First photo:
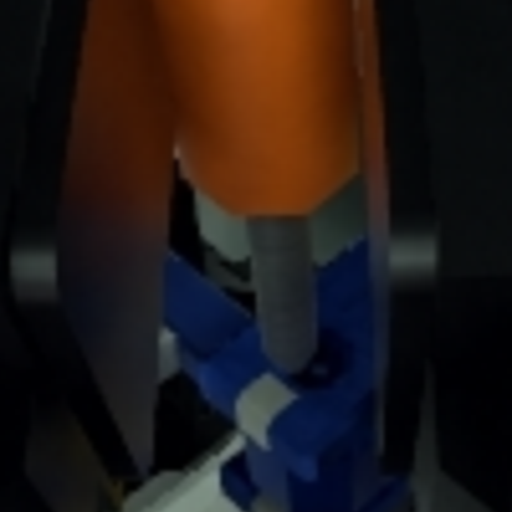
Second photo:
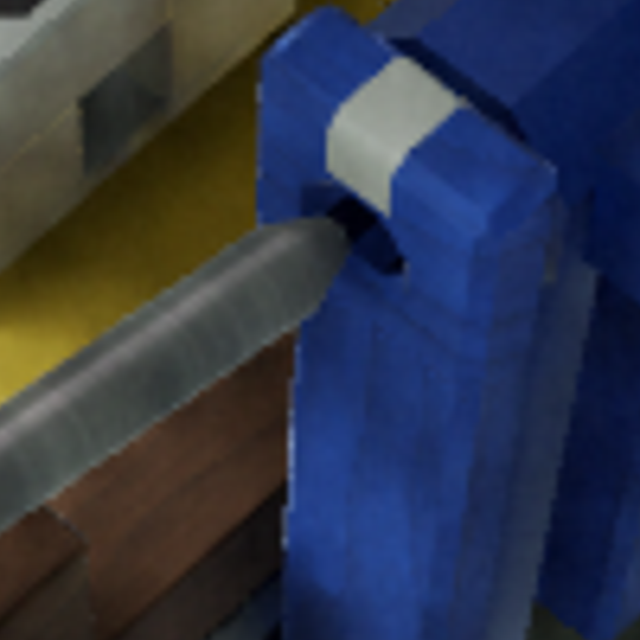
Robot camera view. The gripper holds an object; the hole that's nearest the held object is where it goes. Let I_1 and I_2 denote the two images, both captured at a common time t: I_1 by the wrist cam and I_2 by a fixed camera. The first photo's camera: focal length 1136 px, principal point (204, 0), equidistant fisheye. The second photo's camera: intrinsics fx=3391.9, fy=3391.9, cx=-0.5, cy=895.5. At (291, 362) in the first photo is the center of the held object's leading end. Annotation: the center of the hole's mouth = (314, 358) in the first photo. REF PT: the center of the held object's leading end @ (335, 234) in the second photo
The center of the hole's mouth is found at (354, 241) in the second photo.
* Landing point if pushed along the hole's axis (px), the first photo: (292, 373)
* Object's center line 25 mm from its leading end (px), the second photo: (13, 458)
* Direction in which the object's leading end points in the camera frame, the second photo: [0.77, -0.57, 0.29]
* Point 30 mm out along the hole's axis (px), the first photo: (301, 166)
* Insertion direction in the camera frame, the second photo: [0.71, -0.66, 0.25]
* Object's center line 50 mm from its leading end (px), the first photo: (259, 30)
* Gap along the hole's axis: 2.1 mm
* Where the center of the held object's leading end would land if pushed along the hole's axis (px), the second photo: (360, 213)
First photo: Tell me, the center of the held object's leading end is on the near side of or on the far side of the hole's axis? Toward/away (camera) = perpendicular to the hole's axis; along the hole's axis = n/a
Near side
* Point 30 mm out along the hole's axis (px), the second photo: (3, 554)
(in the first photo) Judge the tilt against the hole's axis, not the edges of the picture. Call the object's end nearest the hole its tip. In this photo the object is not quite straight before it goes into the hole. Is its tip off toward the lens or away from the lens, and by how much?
Away from the lens, 6°
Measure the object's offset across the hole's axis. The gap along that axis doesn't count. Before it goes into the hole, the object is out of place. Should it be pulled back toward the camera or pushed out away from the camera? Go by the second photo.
Pushed out
